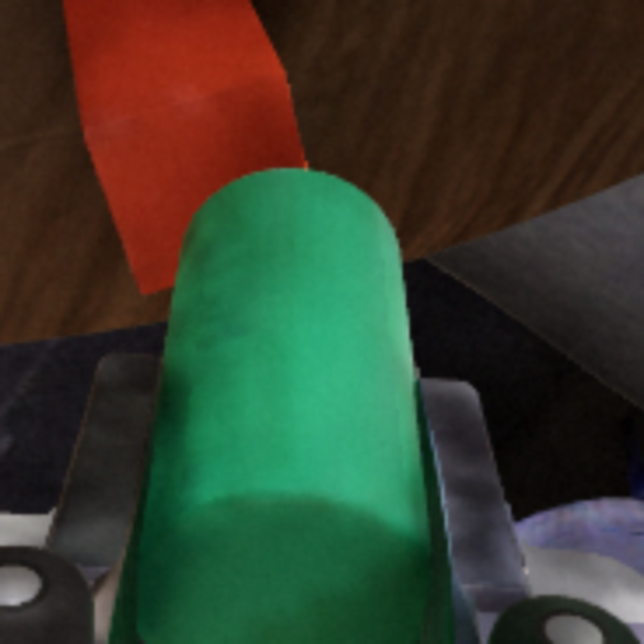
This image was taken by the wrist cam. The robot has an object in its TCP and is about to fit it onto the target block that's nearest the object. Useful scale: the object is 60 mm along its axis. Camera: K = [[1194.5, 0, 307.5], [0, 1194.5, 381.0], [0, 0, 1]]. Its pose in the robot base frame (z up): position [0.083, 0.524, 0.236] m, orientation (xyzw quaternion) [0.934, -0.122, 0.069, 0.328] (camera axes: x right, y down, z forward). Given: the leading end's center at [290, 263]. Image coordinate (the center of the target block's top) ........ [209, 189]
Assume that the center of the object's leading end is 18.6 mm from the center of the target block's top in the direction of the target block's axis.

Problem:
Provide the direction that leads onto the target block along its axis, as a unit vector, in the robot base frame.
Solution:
[0.00, 0.00, -1.00]
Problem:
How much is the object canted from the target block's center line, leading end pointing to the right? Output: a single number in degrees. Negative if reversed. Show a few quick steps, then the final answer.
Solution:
Leading end at [290, 263]
50 mm back along its center line: [283, 525]
If it were straight, that would be at [389, 524]
The difference has a component of 100.6 px to the left
At about 10.1 px/mm, that's 100.6 / 10.1 = 10.0 mm
Its back end leans asin(10.0 / 50) = 12° that way, so its leading end points to the right
=> 12
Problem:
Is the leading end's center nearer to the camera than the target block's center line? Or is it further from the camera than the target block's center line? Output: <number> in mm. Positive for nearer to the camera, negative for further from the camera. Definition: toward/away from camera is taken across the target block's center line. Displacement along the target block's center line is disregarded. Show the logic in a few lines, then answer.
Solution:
Leading end at [290, 263], target block at [209, 189]
Gap along the axis ≈ 18.6 mm
Pushed straight on, it lands at [264, 196]
Its miss has a component of 24.7 px further from the camera
Scale that way ≈ 6.16 px/mm
Offset = 24.7 / 6.16 = 4.0 mm
=> -4.0
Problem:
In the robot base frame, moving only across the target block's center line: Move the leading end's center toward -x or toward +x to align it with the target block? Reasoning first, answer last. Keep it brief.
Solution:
Move to the right ≈ -7.2 mm, along [1.00, 0.07, 0.00]
Move further from the camera ≈ -4.0 mm, along [0.07, -1.00, 0.00]
x: -7.2 × 1.0 + -4.0 × 0.07 = -7.5 mm
=> -x
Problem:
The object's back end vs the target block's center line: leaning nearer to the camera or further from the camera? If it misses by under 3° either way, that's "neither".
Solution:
nearer
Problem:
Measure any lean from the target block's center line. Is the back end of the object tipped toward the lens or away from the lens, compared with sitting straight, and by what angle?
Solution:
Toward the lens, 4°
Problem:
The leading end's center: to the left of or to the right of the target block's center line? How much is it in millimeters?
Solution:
right, 7.2 mm
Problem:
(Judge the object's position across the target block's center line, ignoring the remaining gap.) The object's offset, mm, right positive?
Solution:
7.2 mm
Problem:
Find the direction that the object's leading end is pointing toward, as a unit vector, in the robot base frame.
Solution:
[0.20, -0.06, -0.98]
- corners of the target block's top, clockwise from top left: [79, 127], [285, 68], [325, 244], [140, 298]
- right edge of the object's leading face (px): [397, 238]
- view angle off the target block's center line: 29°
